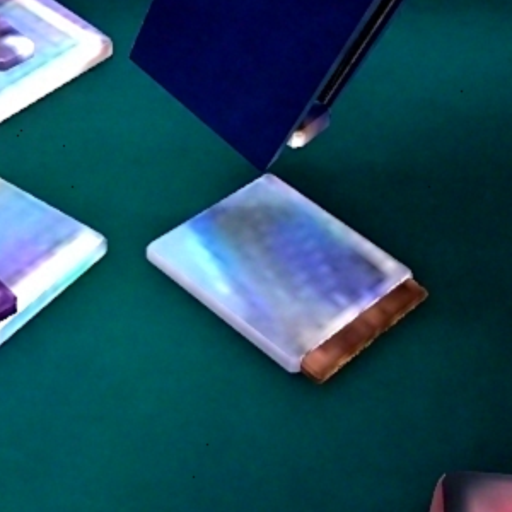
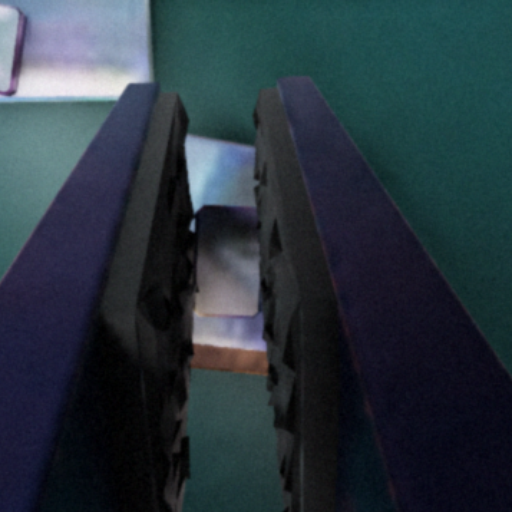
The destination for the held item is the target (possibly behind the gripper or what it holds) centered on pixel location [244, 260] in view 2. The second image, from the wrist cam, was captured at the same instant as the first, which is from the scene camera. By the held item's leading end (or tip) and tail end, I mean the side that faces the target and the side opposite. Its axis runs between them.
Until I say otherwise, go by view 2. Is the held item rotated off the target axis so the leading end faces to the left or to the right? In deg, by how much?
0°

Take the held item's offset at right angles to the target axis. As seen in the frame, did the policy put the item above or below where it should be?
Above

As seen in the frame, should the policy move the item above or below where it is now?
Below
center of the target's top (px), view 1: [287, 262]
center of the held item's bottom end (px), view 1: [279, 114]
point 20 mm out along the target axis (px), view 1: [297, 174]
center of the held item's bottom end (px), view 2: [228, 260]
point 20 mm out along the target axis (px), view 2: [245, 273]
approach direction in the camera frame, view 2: [0.00, -0.13, 0.99]
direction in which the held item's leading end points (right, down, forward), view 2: [-0.01, -0.14, 0.99]
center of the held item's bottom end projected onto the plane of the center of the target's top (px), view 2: [230, 242]
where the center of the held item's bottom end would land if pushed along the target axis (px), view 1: [265, 260]

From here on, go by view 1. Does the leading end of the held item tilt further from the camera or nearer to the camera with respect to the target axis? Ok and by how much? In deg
0°
